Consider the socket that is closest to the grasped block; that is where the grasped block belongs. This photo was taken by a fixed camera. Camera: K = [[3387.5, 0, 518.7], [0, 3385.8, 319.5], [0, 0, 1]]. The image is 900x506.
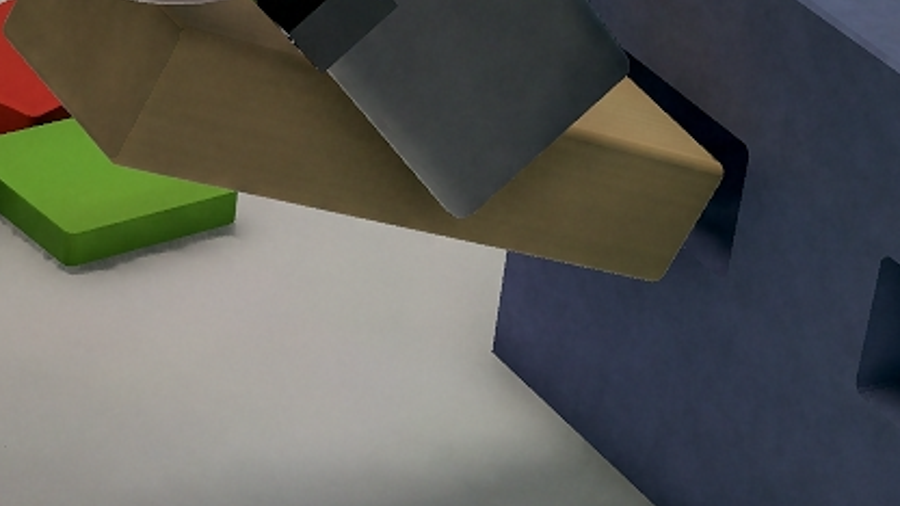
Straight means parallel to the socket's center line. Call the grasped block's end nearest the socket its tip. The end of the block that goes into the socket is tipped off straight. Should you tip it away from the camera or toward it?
toward

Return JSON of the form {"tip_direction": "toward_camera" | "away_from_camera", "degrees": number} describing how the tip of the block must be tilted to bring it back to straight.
{"tip_direction": "toward_camera", "degrees": 15}

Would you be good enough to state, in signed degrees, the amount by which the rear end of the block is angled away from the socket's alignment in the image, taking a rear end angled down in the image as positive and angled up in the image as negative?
-17°

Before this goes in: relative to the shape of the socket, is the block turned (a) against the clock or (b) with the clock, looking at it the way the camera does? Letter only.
b

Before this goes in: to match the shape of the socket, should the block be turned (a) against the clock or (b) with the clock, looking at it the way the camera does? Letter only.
a

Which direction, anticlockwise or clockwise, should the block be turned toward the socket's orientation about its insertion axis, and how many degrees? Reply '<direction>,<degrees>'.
anticlockwise,5
